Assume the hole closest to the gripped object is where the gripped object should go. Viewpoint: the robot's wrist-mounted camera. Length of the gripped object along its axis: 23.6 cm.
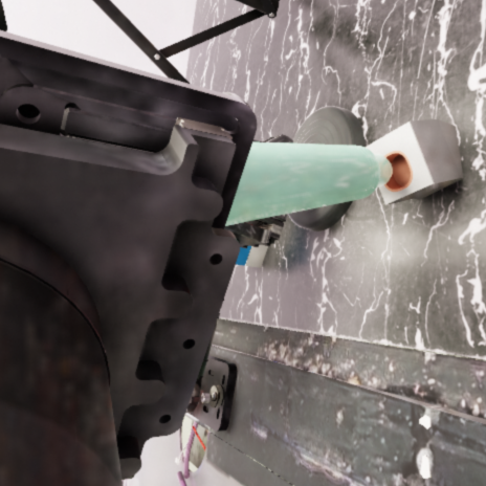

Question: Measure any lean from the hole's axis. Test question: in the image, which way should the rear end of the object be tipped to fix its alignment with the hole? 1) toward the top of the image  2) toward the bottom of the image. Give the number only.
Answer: 2
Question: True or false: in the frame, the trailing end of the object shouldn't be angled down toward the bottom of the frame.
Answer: False
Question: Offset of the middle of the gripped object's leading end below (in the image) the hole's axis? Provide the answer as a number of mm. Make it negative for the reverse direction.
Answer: -2
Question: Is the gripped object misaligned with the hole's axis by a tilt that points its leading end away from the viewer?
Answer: Yes
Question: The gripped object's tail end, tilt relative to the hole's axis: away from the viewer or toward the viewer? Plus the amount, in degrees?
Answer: 13° toward
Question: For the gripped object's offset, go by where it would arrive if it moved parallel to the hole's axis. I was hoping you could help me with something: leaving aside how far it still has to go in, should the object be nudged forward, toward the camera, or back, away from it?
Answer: forward
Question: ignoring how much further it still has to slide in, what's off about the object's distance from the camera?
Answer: it's too far
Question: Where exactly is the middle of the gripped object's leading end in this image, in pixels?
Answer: (381, 170)
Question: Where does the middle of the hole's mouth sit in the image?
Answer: (395, 171)
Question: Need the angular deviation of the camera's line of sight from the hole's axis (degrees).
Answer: 36
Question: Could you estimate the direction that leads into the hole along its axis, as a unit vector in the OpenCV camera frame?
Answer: [0.72, -0.15, 0.68]
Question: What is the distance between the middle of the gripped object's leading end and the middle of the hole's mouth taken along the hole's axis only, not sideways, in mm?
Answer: 3
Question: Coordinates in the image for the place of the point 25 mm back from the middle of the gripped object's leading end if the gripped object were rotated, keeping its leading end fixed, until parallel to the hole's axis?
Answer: (356, 174)
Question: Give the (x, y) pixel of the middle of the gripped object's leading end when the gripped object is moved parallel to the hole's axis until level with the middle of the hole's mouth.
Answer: (384, 170)
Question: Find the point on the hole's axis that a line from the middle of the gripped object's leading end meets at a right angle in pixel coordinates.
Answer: (392, 171)
